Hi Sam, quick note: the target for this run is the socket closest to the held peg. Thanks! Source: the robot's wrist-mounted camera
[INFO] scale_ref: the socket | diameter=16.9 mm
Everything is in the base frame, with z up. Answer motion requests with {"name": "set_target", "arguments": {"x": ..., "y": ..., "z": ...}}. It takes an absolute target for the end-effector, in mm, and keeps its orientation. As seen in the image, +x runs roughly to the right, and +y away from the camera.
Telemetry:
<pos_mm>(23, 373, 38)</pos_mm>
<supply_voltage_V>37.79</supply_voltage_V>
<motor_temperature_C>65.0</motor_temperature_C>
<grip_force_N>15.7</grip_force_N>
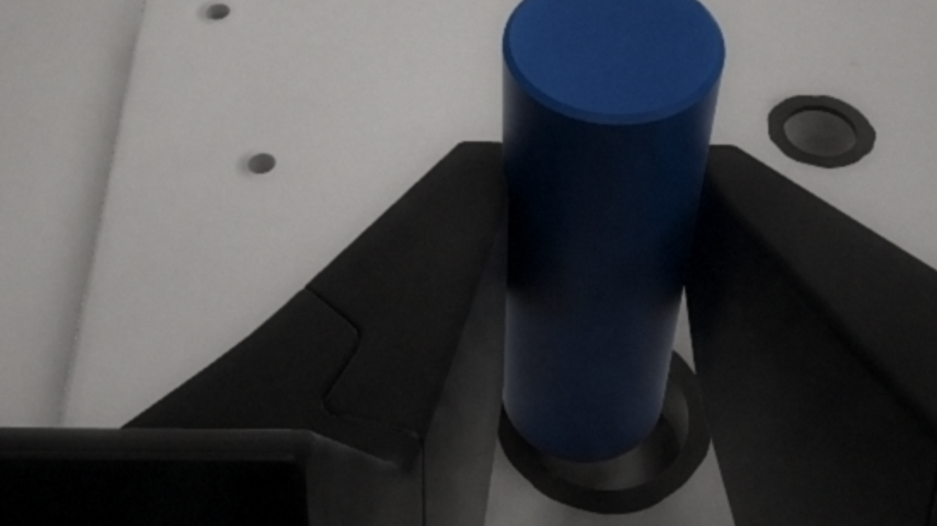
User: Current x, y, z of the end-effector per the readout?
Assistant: (23, 373, 38)
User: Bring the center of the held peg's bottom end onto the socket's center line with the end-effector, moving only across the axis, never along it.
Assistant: {"name": "set_target", "arguments": {"x": 25, "y": 372, "z": 38}}
